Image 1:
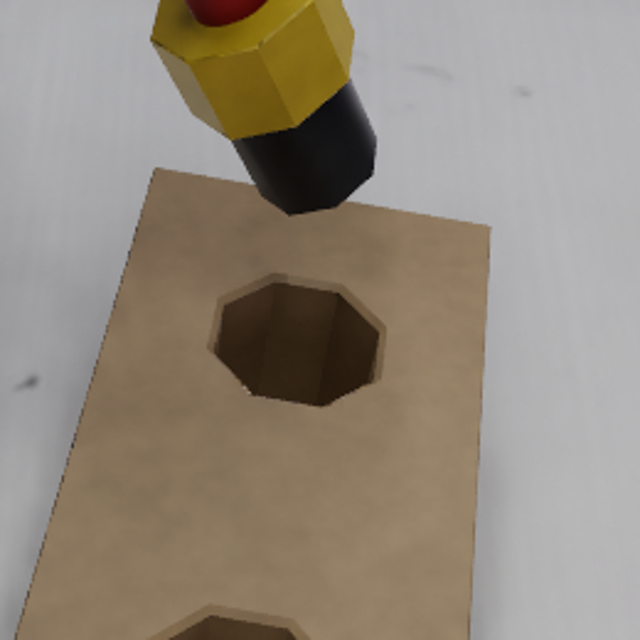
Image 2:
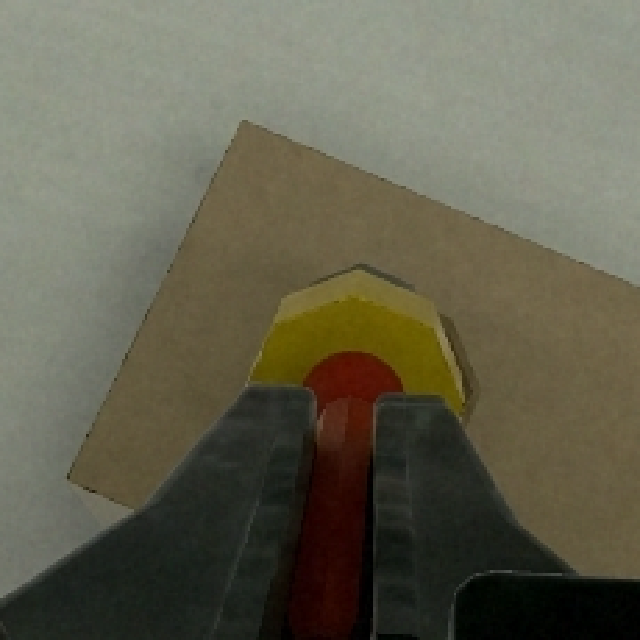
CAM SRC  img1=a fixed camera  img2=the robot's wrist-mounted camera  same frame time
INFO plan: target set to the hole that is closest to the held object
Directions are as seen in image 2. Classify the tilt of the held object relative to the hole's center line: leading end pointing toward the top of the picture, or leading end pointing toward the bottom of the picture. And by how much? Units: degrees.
28 degrees up

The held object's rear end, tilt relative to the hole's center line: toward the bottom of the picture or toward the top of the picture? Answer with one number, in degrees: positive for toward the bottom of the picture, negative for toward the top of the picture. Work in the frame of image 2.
+28

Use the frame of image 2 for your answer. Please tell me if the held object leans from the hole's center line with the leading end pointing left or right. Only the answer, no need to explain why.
Right

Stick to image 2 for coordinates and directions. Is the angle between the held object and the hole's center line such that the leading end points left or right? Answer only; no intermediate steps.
Right
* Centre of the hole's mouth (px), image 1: (298, 337)
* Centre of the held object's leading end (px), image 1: (319, 169)
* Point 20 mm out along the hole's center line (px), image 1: (316, 237)
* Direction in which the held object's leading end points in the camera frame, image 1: [0.37, 0.54, 0.75]
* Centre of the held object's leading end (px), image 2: (360, 333)
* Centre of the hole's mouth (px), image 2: (378, 388)
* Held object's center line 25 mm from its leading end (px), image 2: (353, 390)
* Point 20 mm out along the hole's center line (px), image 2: (386, 353)
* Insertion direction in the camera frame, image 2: [-0.06, 0.29, 0.95]
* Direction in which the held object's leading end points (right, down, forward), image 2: [0.01, -0.19, 0.98]
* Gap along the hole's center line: 29.1 mm
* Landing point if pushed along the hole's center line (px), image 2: (351, 386)
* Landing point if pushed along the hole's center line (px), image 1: (293, 320)
